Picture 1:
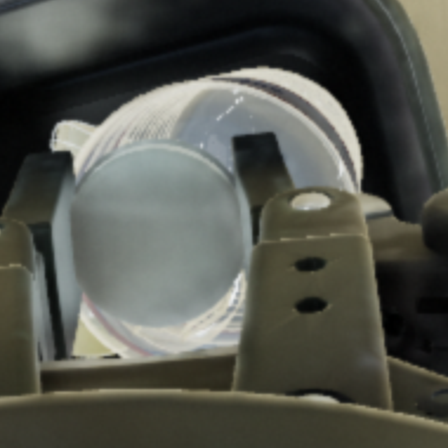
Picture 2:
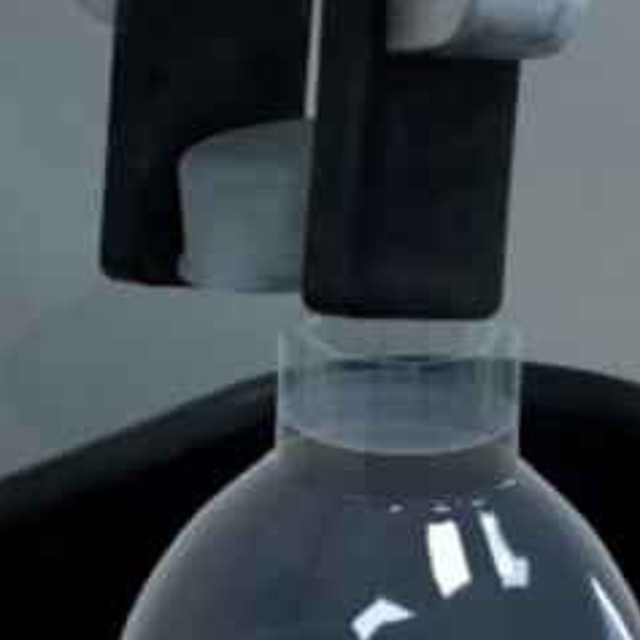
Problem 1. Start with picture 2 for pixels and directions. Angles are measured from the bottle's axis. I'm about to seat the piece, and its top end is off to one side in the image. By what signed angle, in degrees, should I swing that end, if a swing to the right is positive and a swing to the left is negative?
8°
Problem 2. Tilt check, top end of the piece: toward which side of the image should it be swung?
Right
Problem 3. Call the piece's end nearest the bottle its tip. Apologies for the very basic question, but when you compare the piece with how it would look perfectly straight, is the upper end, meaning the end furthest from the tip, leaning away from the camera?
Yes
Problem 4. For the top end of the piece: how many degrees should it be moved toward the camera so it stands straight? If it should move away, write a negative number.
+5°
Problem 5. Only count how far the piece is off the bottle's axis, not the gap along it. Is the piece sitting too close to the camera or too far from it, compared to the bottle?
Too close
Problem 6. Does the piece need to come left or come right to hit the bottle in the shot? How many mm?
Right, 8.4 mm
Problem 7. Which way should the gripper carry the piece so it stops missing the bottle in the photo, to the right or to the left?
It should carry it to the right.
